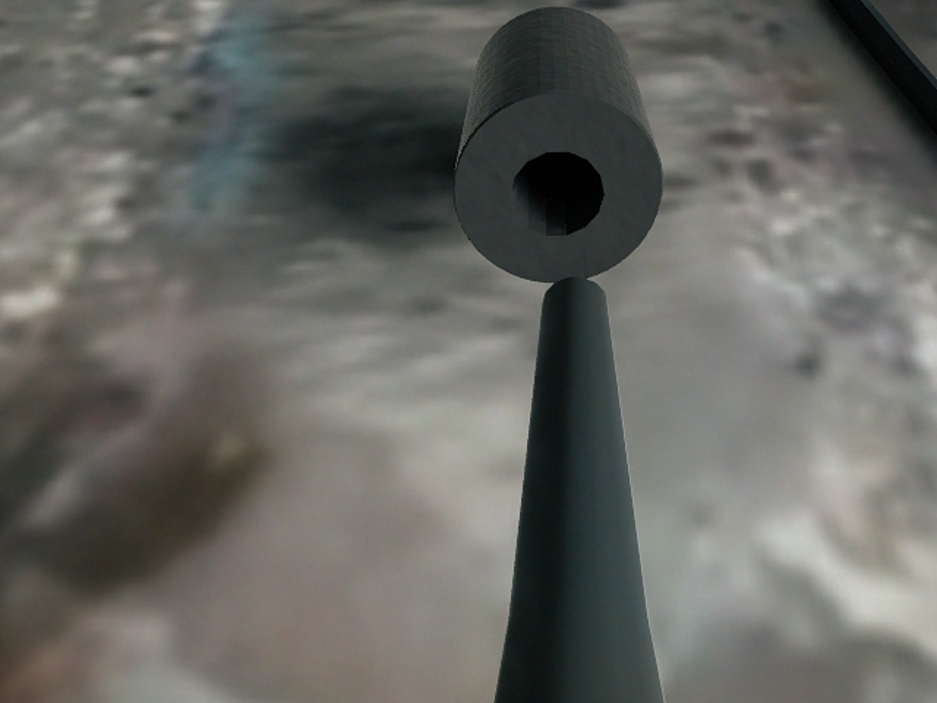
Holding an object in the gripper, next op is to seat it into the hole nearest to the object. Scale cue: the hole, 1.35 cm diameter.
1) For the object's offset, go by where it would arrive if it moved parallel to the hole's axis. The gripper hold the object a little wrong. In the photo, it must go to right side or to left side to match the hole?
Left side

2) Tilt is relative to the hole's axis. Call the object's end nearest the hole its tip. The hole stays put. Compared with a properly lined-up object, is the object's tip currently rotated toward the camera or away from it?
The tip is rotated 4° toward the camera.

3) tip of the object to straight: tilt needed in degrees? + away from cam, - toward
+4°

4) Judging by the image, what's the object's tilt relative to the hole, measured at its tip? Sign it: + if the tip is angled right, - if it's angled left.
2°

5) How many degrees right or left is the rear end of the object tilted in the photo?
2° left.

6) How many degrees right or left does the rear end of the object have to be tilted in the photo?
2° right.
